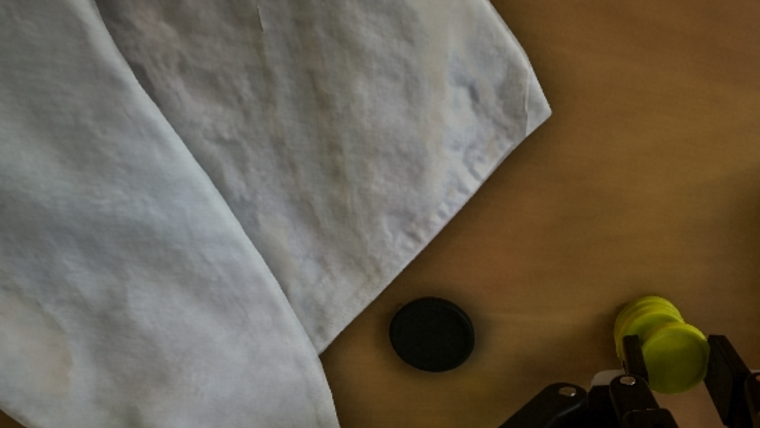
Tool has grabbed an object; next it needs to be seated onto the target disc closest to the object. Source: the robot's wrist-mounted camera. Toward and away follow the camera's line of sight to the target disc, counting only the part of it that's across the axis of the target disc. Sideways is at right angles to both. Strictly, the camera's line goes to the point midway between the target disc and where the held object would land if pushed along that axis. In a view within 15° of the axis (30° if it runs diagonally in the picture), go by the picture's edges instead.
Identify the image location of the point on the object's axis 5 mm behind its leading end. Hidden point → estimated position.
[673, 361]
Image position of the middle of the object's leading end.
[671, 356]
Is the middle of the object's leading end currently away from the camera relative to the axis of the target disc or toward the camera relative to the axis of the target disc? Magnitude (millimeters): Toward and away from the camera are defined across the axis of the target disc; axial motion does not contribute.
4.8 mm away
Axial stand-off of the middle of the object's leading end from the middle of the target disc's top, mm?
5.9 mm
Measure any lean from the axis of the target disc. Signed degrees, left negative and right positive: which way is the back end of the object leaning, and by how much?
-9.1°
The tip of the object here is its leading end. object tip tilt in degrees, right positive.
9.1
